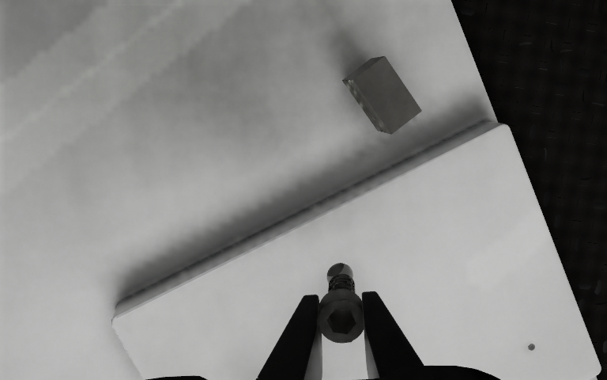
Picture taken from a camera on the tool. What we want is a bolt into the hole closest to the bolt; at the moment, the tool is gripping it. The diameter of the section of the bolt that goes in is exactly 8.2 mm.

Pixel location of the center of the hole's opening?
[340, 275]

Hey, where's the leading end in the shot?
[341, 285]

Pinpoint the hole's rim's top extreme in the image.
[340, 263]

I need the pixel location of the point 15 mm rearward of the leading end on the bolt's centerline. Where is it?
[341, 303]

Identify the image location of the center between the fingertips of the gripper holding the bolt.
[336, 306]

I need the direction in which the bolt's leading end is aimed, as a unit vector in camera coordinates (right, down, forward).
[0.06, -0.18, 0.98]

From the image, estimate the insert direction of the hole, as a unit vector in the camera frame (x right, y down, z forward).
[-0.16, -0.16, 0.97]

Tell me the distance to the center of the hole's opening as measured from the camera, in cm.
21.6 cm

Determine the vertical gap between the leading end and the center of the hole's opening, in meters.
0.019

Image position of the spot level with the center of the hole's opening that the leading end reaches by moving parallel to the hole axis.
[329, 268]

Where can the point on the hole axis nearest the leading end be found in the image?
[353, 294]

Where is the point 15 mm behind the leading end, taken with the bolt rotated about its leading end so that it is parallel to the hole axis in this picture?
[353, 302]

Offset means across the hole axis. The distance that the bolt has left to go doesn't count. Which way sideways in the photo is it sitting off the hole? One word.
left

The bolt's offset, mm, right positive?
-4 mm

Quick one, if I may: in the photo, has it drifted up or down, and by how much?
Up, 3 mm

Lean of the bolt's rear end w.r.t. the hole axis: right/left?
left

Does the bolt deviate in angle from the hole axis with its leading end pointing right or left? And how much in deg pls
13 degrees right
